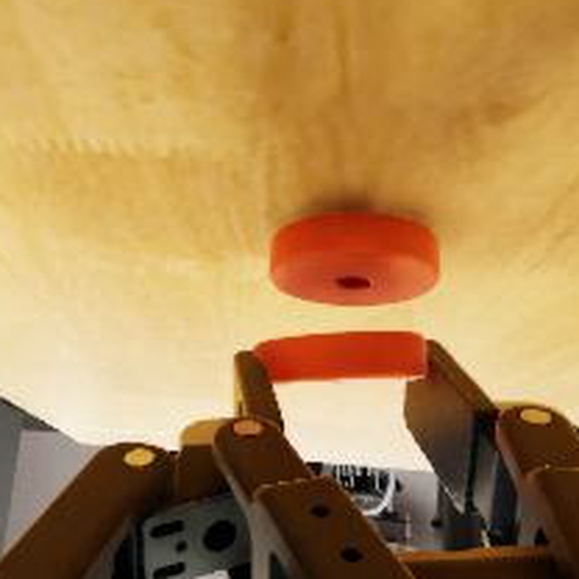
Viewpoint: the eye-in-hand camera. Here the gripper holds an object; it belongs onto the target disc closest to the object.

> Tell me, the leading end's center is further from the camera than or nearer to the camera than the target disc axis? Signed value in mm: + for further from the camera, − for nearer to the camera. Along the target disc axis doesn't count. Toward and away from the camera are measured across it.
2
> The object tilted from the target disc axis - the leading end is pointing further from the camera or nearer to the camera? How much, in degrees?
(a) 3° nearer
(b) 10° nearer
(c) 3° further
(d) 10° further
b
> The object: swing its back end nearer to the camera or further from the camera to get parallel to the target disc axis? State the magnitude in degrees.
10° nearer
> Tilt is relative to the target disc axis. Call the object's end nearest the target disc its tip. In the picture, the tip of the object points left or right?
left
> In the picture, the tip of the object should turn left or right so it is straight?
right
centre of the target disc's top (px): [352, 283]
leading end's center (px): [337, 339]
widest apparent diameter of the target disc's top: 171 px
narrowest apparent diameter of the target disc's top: 55 px
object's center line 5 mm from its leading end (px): [338, 361]
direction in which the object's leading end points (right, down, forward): [-0.04, -0.99, 0.14]
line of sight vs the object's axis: 85°
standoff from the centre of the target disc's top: 13 mm
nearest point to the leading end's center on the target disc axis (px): [351, 337]
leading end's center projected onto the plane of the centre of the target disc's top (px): [338, 286]
